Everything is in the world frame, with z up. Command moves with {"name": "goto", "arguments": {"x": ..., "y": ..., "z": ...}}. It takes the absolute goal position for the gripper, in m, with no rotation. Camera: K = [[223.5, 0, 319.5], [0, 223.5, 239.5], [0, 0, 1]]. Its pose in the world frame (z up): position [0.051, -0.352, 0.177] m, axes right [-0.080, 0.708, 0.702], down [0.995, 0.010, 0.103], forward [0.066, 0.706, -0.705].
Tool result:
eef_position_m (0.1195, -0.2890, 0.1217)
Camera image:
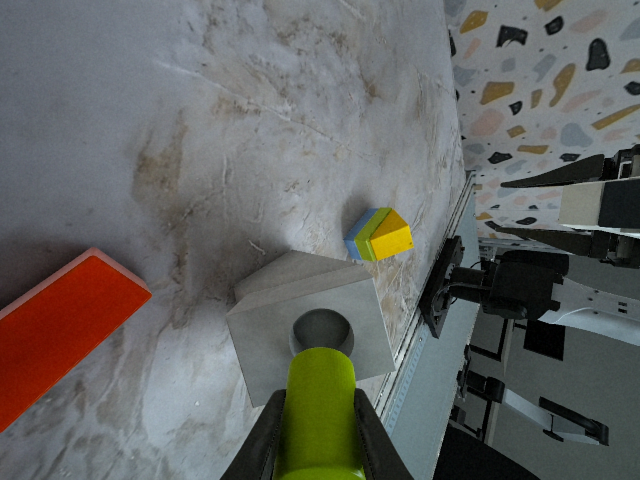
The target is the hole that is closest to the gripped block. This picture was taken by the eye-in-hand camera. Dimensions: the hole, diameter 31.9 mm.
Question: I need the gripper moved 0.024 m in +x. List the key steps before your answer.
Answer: Now at (0.1195, -0.2890, 0.1217)
Move by (0.0240, 0.0000, 0.0000)
x: 0.1195 + 0.0240 = 0.1435
y: -0.2890 + 0.0000 = -0.2890
z: 0.1217 + 0.0000 = 0.1217
Final answer: {"name": "goto", "arguments": {"x": 0.1435, "y": -0.2890, "z": 0.1217}}
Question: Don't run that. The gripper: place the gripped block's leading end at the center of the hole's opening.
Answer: {"name": "goto", "arguments": {"x": 0.1124, "y": -0.2814, "z": 0.1136}}
